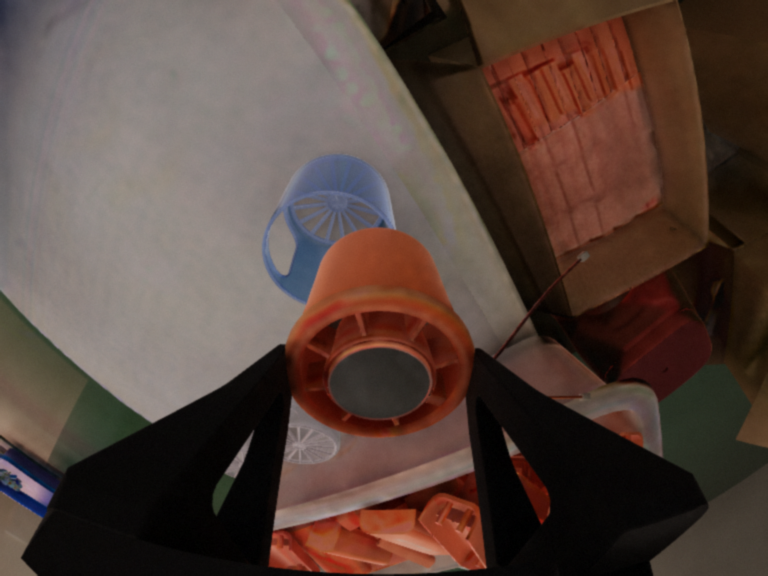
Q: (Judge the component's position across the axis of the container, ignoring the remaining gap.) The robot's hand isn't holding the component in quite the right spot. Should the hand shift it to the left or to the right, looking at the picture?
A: It should shift it to the left.

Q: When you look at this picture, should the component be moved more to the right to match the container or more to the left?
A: left

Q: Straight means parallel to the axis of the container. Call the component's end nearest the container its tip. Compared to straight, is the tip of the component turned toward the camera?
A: No

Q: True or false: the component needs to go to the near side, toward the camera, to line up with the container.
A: True

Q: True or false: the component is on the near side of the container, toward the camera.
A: False

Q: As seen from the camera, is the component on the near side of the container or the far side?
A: far

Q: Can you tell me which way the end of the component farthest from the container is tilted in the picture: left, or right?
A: Left

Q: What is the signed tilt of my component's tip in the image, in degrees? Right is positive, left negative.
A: 1.6°
